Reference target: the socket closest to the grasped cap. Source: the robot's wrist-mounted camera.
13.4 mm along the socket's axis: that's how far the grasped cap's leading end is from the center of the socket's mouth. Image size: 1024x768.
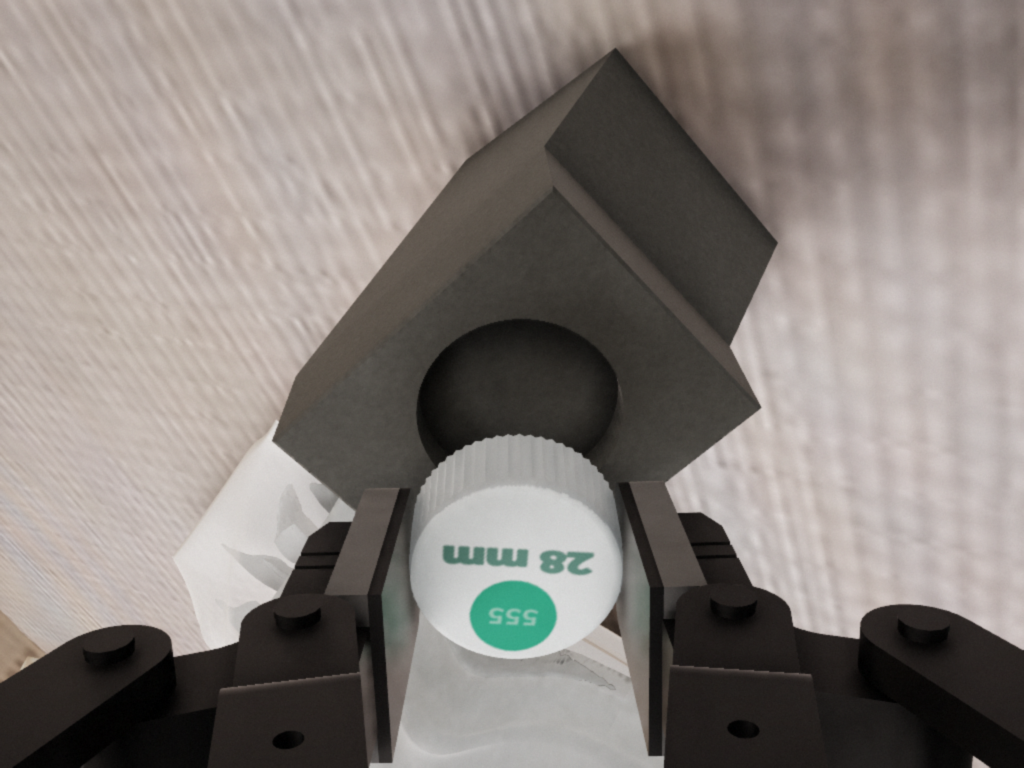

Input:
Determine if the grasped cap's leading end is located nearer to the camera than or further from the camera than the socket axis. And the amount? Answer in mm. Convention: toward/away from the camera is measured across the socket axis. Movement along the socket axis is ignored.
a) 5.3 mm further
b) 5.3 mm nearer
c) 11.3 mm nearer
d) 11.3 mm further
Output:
d
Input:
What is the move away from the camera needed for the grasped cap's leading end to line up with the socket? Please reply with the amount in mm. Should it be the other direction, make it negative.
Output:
-11.3
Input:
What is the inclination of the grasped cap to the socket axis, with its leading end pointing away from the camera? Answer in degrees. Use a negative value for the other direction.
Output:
0
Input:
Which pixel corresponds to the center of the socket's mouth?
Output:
(520,415)
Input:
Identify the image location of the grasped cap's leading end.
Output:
(515,524)
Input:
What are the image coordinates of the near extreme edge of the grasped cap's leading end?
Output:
(509,432)
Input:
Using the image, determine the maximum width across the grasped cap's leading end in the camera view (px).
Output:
206 px
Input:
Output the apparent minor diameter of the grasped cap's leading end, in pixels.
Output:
174 px
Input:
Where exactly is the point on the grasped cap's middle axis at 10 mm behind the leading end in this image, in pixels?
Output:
(516,562)
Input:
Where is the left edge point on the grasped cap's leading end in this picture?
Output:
(412,529)
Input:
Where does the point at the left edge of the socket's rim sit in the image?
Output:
(416,421)
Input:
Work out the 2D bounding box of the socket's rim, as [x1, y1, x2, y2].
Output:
[416, 319, 622, 504]
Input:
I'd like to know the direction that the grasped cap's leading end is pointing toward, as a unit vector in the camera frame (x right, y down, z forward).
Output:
[-0.01, -0.43, 0.90]
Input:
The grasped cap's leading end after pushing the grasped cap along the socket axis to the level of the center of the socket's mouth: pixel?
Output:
(513,478)
